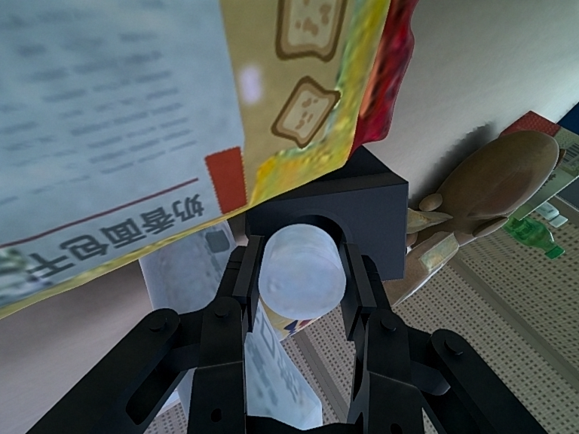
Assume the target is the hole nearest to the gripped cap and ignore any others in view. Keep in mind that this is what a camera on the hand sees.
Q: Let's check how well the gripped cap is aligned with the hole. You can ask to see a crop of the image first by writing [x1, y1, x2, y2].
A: [230, 180, 380, 330]
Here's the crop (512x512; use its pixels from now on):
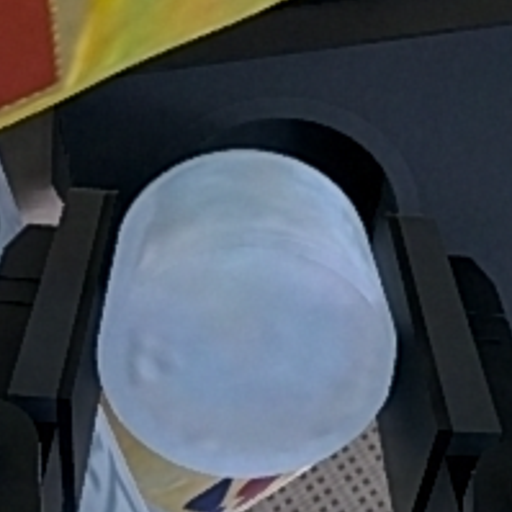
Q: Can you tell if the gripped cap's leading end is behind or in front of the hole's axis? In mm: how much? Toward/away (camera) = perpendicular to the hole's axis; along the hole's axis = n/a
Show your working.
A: Leading end at [240, 259], hole at [277, 230]
Gap along the axis ≈ 8.8 mm
Pushed straight in, it lands at [239, 229]
Its miss has a component of 4.0 px toward the viewer
Scale that way ≈ 5.48 px/mm
Offset = 4.0 / 5.48 = 0.7 mm
=> In front, 0.7 mm
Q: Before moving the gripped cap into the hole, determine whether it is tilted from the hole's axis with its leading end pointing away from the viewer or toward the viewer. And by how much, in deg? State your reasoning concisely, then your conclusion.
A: If it were straight, the gripped cap would be seen about 32° from end-on
It's seen about 32° from end-on
Its rear end leans 32 - 32 = 0°
=> 0 degrees
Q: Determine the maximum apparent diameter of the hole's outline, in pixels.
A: 244 px
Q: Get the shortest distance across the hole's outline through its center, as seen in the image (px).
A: 212 px
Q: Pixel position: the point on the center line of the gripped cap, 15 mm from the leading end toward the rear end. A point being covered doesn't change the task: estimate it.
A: [244, 320]
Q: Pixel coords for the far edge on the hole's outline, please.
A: [285, 330]
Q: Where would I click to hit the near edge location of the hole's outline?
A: [267, 118]
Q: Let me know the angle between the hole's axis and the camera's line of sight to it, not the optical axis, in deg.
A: 31 degrees
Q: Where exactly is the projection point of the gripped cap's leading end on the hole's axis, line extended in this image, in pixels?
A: [281, 260]
